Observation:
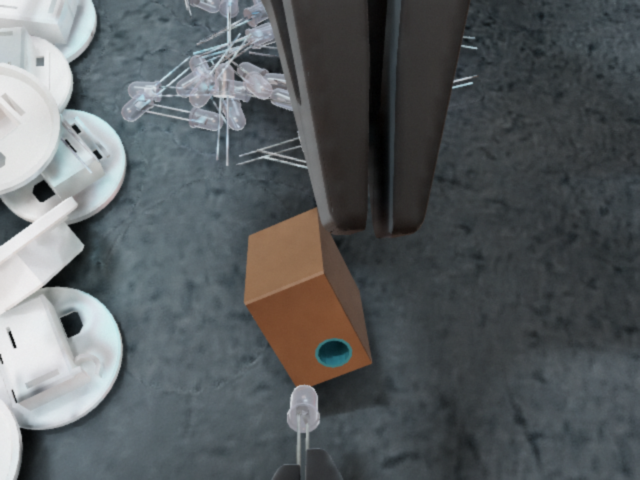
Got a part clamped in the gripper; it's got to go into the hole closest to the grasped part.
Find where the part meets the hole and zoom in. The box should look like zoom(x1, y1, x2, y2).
zoom(180, 230, 430, 480)
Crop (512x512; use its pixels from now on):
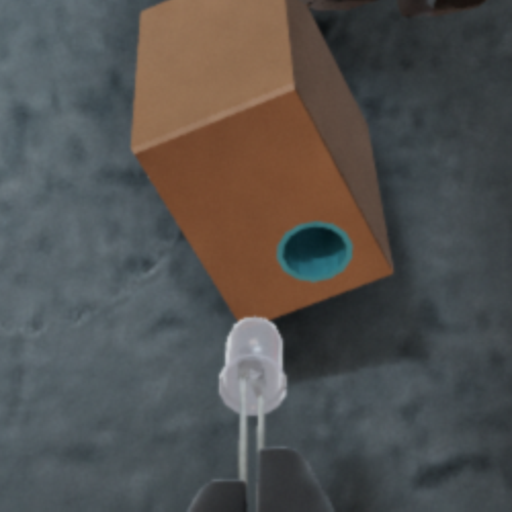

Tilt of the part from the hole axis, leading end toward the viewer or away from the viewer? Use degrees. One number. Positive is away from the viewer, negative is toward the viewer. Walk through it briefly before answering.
If it were straight, the part would be seen about 42° from end-on
It's seen about 34° from end-on
Its rear end leans 42 - 34 = 8° toward the viewer, so its leading end points away from the viewer
Final answer: 8

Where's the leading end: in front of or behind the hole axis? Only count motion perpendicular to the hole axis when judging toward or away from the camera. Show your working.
Leading end at (255, 329), hole at (314, 251)
Gap along the axis ≈ 14.5 mm
Pushed straight in, it lands at (250, 227)
Its miss has a component of 29.4 px toward the viewer
Scale that way ≈ 7.99 px/mm
Offset = 29.4 / 7.99 = 3.7 mm
Final answer: In front

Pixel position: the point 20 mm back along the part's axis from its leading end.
(248, 480)

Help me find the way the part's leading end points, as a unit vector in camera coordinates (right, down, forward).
[0.01, -0.38, 0.93]

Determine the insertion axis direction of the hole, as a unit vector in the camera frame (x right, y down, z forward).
[-0.05, -0.50, 0.86]

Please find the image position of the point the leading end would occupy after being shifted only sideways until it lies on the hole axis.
(325, 354)

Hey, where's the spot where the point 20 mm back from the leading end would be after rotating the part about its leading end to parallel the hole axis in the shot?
(263, 507)
